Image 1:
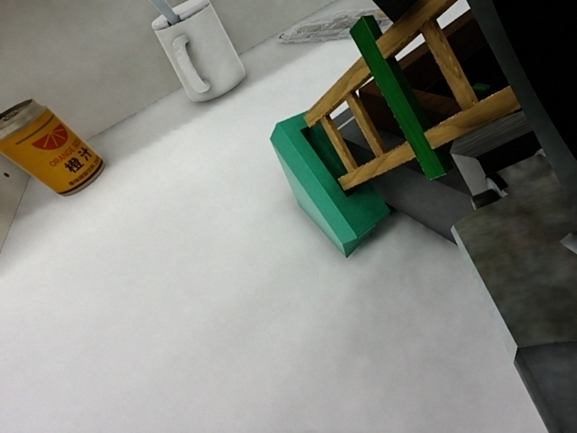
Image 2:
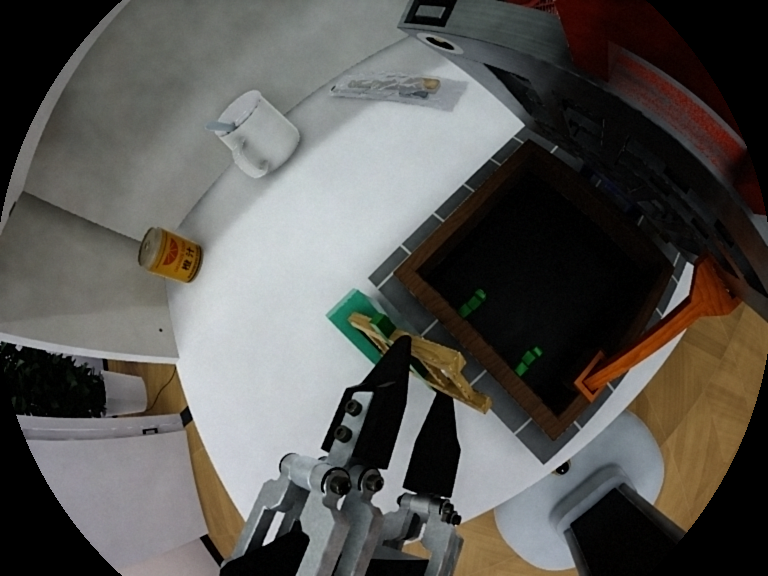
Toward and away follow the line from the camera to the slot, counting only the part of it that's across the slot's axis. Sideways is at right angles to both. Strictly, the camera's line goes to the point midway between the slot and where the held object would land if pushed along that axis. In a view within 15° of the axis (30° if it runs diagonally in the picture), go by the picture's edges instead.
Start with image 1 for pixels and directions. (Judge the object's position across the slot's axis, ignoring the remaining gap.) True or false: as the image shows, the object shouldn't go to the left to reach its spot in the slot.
True

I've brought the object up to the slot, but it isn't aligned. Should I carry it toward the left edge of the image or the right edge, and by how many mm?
The right edge, 3 mm

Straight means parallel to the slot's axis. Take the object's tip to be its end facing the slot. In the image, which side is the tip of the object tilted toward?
Left
